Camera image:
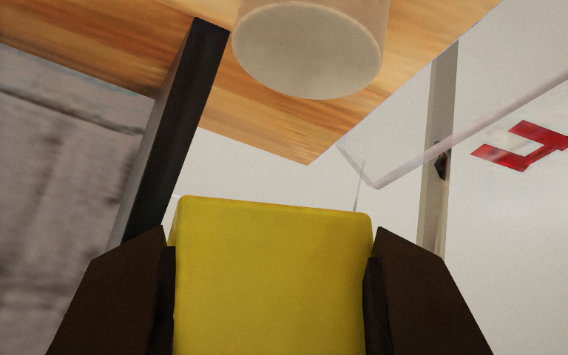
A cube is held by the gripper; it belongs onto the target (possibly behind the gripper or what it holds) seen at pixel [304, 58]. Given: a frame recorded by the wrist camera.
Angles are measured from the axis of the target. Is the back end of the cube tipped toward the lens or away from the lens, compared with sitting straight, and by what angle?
Toward the lens, 5.4°
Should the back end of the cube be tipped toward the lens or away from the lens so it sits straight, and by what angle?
Away from the lens, 5.4°
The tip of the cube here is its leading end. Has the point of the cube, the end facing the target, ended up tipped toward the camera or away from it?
Away from it
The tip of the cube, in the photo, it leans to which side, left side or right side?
left
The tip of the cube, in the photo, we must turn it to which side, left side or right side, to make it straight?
right
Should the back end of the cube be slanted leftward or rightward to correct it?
It should be slanted leftward.
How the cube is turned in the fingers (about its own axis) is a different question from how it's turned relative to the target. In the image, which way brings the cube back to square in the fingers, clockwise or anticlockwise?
anticlockwise
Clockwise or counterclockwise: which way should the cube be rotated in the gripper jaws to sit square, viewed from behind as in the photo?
Counterclockwise
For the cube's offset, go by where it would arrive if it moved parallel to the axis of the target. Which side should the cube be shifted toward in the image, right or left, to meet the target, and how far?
Right, 2 mm
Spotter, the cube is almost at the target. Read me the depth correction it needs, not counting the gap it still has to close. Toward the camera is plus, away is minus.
+2 mm
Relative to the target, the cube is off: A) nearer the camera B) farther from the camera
B
